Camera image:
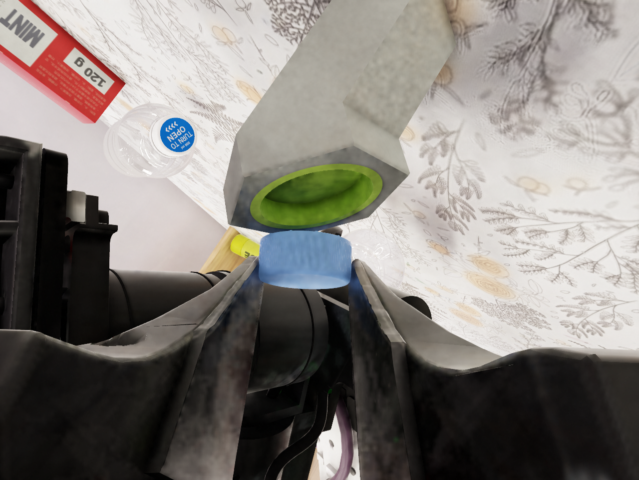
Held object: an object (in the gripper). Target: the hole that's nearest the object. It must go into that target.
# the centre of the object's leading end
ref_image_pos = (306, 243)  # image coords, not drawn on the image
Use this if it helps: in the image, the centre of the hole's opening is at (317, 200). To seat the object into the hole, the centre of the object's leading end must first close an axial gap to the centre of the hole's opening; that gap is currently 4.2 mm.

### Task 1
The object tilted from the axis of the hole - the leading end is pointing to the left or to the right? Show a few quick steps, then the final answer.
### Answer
Leading end at (306, 243)
10 mm back along its center line: (304, 271)
If it were straight, that would be at (311, 269)
The difference has a component of 7.1 px to the left
At about 2.87 px/mm, that's 7.1 / 2.87 = 2.5 mm
Its tail end leans asin(2.5 / 10) = 14° that way, so its leading end points to the right
Answer: Right
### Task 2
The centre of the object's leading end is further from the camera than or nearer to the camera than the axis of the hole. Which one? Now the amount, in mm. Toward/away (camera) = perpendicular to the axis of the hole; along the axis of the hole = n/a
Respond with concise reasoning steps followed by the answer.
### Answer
Leading end at (306, 243), hole at (317, 200)
Gap along the axis ≈ 4.2 mm
Pushed straight in, it lands at (303, 232)
Its miss has a component of 28.1 px further from the camera
Scale that way ≈ 1.19 px/mm
Offset = 28.1 / 1.19 = 23.6 mm
Answer: 23.6 mm further
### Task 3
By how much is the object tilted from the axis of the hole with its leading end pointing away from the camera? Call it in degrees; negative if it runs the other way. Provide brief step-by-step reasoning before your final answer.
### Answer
Leading end at (306, 243)
10 mm back along its center line: (304, 271)
If it were straight, that would be at (311, 269)
The difference has a component of 0.5 px further from the camera
At about 0.81 px/mm, that's 0.5 / 0.81 = 0.6 mm
Its tail end leans asin(0.6 / 10) = 3° that way, so its leading end points nearer to the camera
Answer: -3
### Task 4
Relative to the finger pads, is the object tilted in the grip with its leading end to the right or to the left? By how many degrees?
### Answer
1° right
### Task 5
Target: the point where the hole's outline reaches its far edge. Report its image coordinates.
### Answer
(320, 222)
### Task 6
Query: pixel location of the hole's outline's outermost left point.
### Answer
(260, 213)
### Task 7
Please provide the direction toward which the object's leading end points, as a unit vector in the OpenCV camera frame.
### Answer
[0.04, -0.96, 0.28]
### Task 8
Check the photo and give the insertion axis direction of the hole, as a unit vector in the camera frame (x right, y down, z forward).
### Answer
[-0.21, -0.92, 0.34]
